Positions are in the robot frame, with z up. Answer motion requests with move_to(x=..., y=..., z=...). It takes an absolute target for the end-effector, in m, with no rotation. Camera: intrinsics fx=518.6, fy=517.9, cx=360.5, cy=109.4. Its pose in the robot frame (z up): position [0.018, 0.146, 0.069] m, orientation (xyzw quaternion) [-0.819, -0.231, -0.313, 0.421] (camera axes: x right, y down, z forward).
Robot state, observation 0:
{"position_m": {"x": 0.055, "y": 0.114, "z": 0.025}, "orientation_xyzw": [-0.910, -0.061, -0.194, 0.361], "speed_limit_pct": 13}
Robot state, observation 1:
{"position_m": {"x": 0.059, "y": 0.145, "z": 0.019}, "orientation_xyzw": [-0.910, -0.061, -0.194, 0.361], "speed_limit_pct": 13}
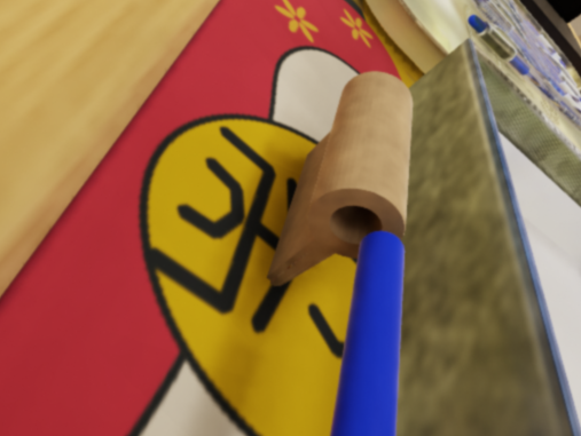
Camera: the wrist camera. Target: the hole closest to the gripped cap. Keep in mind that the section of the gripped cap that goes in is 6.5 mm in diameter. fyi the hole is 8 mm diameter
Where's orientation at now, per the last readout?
[-0.910, -0.061, -0.194, 0.361]
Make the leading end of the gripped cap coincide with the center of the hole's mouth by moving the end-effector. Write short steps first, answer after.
Now at {"x": 0.059, "y": 0.145, "z": 0.019}
Move by {"x": -0.003, "y": 0.004, "z": -0.003}
x: 0.059 - 0.003 = 0.056
y: 0.145 + 0.004 = 0.149
z: 0.019 - 0.003 = 0.016
Answer: move_to(x=0.056, y=0.149, z=0.016)
